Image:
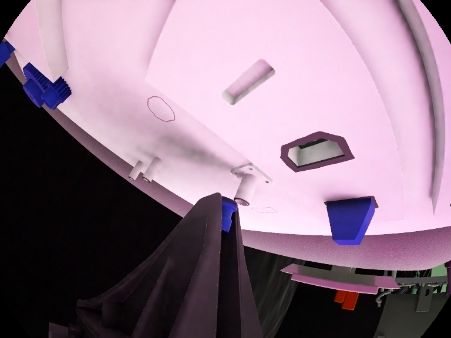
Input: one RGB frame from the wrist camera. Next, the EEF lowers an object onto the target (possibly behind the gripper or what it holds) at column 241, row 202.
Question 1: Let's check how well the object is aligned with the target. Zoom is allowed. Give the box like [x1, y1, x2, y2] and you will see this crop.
[180, 140, 280, 240]
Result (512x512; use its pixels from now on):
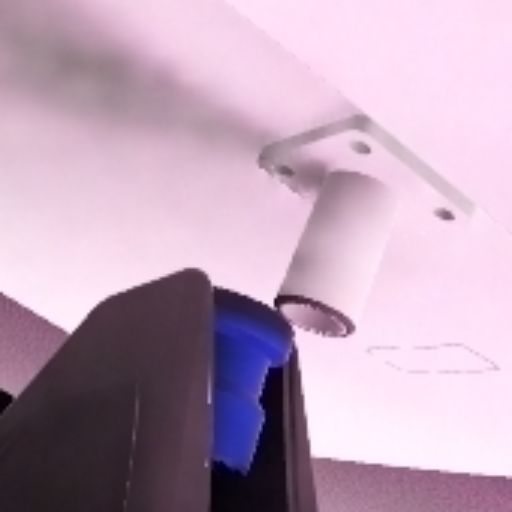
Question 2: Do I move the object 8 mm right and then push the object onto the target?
No. Tilt the object's rear end 5° left, pivoting on its leading end. Then make that move, and push it straight on.
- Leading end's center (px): (227, 311)
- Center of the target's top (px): (312, 320)
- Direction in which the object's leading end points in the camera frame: [0.29, -0.84, 0.46]
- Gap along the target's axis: 2 mm
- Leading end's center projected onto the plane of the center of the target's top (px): (237, 288)
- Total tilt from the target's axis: 5°
